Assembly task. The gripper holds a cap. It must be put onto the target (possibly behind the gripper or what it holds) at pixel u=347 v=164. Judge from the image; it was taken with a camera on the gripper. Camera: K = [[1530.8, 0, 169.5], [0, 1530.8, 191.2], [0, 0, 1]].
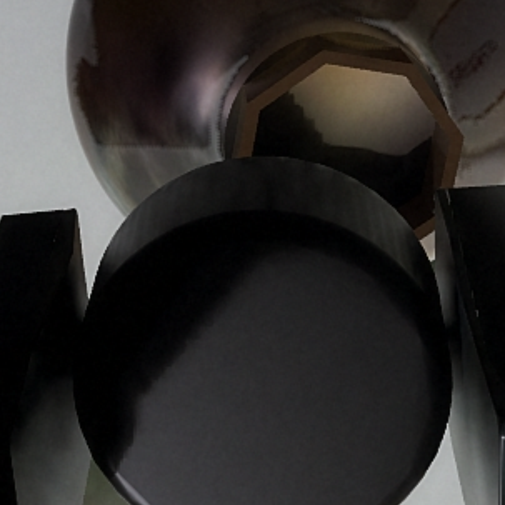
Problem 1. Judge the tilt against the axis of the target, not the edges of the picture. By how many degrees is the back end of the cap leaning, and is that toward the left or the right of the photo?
4°, toward the left.
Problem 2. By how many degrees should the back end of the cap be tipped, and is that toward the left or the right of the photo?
4°, toward the right.
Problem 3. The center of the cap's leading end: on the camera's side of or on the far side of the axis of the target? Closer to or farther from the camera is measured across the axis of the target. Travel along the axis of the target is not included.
far side
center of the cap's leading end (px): (264, 321)
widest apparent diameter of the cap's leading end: 350 px
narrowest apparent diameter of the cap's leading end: 320 px
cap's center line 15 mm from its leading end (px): (261, 395)
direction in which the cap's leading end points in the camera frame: [0.08, -0.31, 0.95]
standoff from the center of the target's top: 33 mm
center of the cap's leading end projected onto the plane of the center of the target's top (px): (249, 217)
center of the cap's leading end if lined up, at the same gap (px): (385, 256)
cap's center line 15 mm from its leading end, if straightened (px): (273, 386)
